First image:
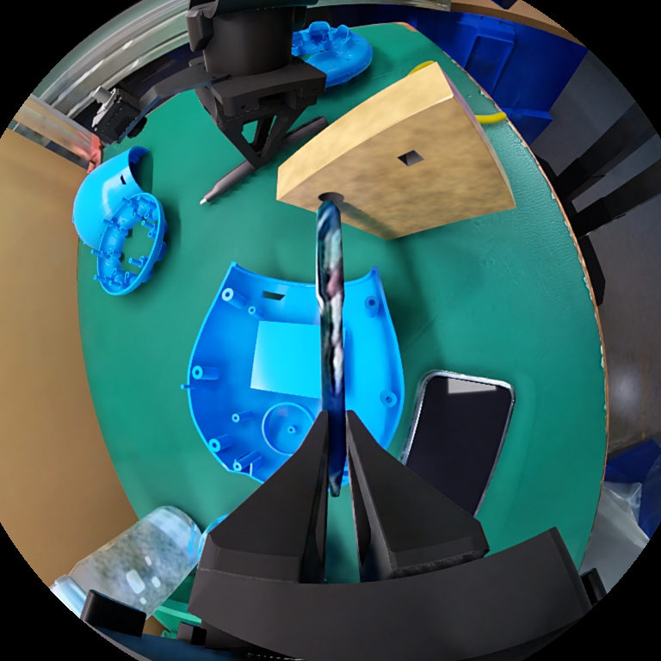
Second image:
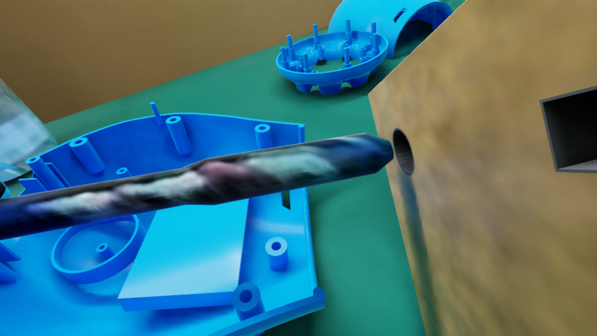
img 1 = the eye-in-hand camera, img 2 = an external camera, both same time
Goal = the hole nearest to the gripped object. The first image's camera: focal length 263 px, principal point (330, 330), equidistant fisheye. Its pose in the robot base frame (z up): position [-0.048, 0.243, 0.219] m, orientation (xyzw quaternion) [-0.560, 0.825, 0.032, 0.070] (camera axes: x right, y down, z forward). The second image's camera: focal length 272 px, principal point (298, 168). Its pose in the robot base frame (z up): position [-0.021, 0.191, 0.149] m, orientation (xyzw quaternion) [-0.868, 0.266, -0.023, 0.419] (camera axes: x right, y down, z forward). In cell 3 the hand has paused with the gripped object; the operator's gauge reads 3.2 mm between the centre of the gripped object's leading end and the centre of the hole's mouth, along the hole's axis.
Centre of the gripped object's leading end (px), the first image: (328, 202)
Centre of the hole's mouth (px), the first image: (331, 197)
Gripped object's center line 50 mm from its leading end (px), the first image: (330, 294)
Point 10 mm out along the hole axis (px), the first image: (331, 214)
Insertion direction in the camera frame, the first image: [-0.03, -1.00, 0.03]
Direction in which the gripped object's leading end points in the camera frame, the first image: [-0.02, -0.99, 0.13]
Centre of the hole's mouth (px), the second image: (402, 151)
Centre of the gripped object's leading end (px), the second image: (389, 149)
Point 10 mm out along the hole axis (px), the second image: (368, 160)
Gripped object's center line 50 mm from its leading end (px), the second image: (213, 181)
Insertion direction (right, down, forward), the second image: [0.97, -0.24, 0.00]
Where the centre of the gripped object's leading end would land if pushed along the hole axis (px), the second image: (400, 146)
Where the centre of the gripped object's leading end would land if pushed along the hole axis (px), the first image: (328, 197)
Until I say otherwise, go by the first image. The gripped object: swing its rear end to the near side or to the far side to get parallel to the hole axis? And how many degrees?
Far side, 6°
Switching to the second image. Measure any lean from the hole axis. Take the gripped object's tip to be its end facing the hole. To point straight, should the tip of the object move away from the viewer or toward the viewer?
toward
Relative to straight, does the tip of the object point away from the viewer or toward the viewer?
away
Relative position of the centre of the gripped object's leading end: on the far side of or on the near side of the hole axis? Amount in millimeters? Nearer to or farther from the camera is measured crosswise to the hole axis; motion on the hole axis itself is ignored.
Far side, 1 mm
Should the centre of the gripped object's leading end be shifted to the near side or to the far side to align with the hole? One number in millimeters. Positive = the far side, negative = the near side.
-1
